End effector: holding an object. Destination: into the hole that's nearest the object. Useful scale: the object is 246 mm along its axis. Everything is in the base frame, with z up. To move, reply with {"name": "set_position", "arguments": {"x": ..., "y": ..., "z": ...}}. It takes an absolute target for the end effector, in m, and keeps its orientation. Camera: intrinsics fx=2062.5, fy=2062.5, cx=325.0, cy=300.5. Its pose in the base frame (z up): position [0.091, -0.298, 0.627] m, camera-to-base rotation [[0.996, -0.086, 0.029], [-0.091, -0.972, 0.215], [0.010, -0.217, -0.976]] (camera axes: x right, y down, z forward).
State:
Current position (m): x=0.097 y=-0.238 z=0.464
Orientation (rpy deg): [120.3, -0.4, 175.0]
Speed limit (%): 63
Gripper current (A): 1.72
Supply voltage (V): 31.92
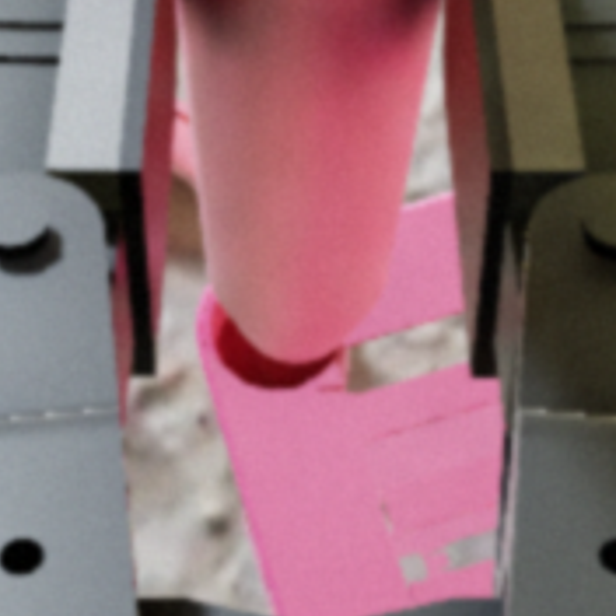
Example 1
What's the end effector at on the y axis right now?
-0.238 m
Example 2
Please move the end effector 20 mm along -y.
{"name": "set_position", "arguments": {"x": 0.097, "y": -0.258, "z": 0.464}}
